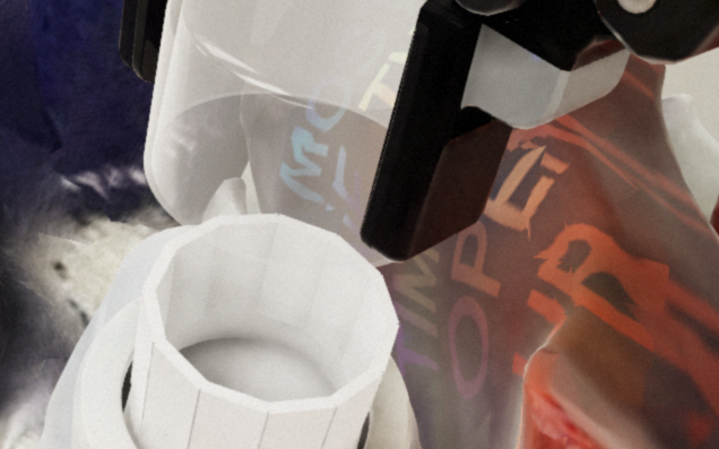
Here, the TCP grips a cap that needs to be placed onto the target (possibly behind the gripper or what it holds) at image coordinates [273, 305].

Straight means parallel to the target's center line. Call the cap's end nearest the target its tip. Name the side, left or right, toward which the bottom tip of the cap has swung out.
right

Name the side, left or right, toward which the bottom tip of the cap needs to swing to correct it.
left

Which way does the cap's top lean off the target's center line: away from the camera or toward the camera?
away

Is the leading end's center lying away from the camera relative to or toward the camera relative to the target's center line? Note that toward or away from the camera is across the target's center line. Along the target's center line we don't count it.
away

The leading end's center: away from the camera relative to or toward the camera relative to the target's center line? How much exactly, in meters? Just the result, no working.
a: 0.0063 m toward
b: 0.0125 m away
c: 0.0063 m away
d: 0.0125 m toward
b

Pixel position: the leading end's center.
(298, 174)

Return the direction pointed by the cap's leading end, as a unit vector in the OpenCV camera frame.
[-0.23, 0.72, 0.65]

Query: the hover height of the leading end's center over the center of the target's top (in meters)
0.0164

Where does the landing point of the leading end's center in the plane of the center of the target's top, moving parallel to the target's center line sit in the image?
(279, 246)

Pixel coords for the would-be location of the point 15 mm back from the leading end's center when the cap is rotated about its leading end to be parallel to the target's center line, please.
(317, 99)

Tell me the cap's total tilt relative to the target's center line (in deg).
9
